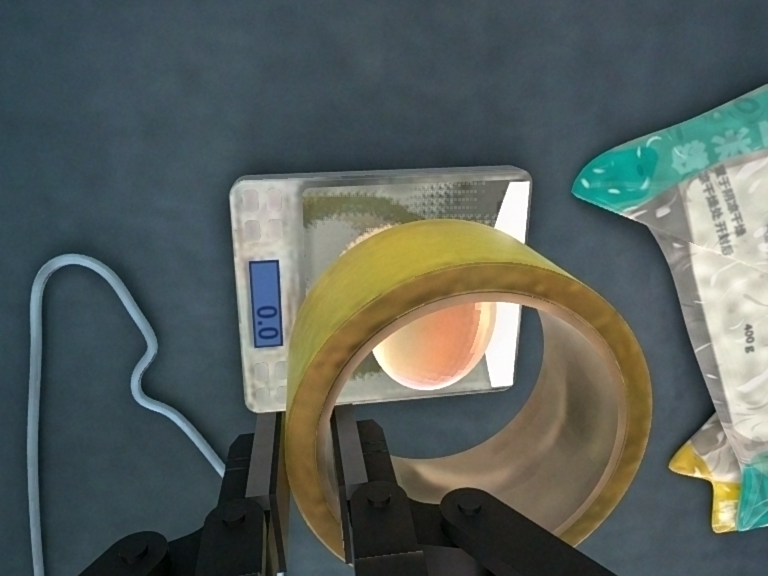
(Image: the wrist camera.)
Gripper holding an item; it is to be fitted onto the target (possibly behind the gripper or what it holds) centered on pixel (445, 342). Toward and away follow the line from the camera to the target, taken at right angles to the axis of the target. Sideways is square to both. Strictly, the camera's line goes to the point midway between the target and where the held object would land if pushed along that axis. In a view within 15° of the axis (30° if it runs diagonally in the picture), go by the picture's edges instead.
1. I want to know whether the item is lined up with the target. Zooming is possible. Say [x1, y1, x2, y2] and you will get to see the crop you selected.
[200, 90, 620, 510]
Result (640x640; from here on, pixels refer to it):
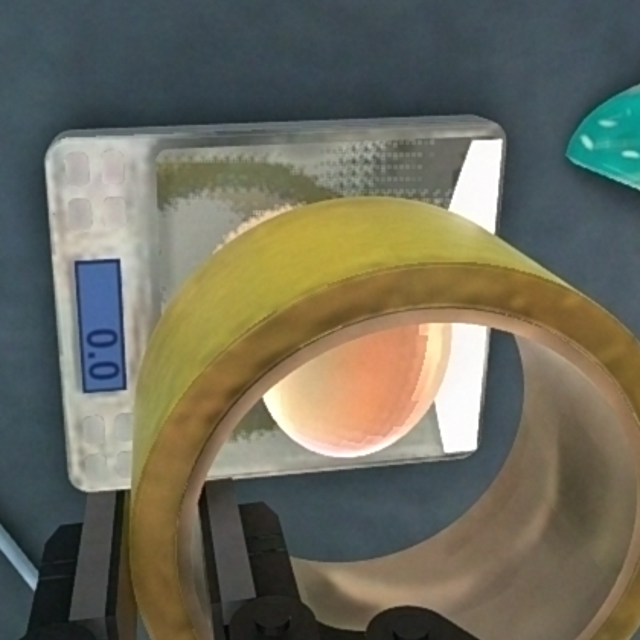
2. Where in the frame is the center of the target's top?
[374, 384]
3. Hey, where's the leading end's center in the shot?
[356, 412]
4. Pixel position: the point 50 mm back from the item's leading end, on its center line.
[417, 531]
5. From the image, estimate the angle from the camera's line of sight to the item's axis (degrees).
28°
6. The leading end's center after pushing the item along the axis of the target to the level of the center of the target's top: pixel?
[353, 405]
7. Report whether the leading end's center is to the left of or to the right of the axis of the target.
left
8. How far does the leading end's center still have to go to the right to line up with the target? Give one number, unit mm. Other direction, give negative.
6.7
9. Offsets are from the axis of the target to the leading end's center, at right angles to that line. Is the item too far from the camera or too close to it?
Too far from the camera, by 2.0 mm.
